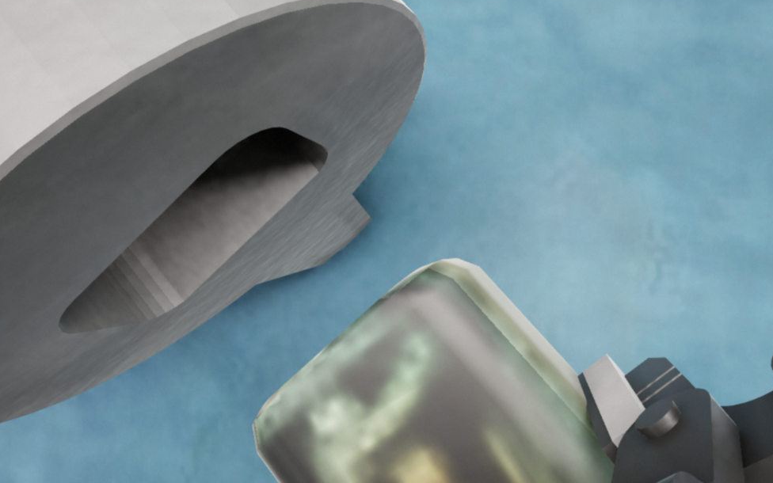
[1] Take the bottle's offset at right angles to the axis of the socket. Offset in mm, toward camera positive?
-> 2.2 mm

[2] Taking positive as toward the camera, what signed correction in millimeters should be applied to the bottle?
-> -2.2 mm

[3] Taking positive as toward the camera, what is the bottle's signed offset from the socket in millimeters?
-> +2.2 mm

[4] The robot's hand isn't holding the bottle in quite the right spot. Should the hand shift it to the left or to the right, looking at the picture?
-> It should shift it to the left.

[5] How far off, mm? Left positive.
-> -9.9 mm
